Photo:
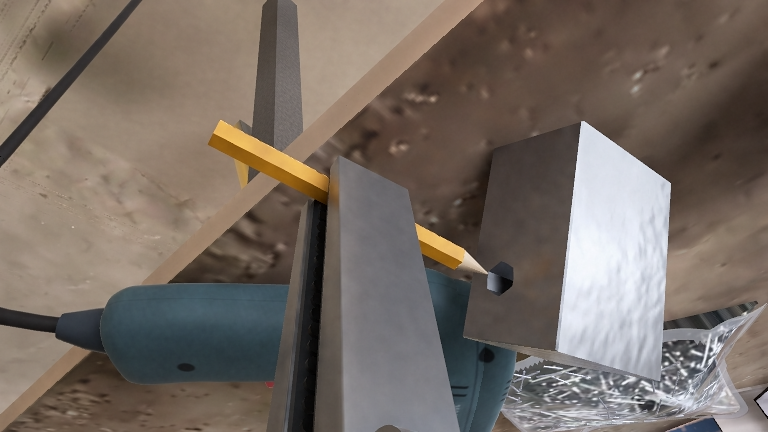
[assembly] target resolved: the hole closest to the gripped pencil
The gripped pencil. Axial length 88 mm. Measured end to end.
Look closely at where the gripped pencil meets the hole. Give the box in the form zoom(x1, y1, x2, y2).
zoom(410, 210, 540, 340)
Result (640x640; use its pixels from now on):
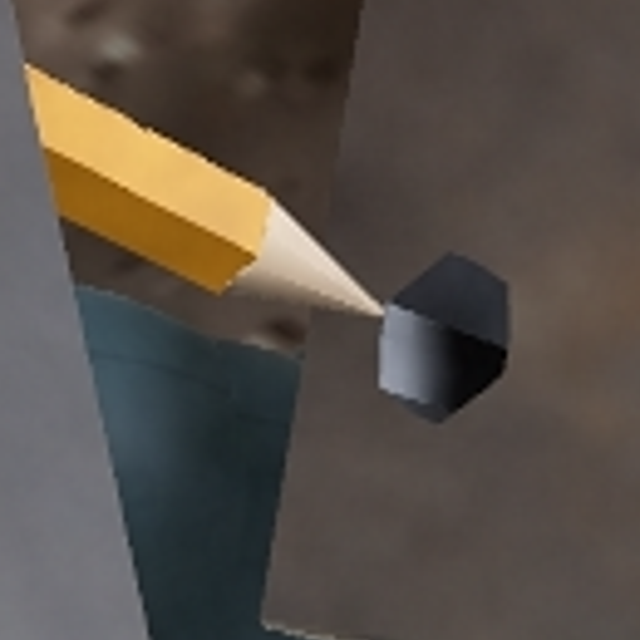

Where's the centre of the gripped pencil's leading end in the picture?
[380, 313]

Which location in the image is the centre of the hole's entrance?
[443, 337]

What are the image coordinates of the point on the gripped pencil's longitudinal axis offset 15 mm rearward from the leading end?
[193, 216]

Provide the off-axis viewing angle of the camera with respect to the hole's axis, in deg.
45

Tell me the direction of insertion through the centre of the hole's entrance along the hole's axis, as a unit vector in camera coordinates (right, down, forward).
[0.81, 0.32, 0.50]

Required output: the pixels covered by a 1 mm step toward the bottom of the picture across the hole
15.9

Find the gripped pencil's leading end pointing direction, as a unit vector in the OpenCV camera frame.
[0.83, 0.43, 0.35]

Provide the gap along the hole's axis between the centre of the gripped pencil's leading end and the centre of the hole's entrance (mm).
4.2

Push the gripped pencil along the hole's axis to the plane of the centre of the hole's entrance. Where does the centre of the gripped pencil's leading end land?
[426, 331]

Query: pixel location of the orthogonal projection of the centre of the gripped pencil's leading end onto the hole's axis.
[397, 319]

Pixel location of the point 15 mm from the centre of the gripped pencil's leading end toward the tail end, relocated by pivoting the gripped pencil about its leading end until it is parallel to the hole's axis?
[204, 247]

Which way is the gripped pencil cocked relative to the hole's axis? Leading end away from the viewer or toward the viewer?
toward

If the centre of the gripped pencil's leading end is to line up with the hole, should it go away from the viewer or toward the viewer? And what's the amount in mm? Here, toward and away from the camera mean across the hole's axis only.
1.6 mm toward
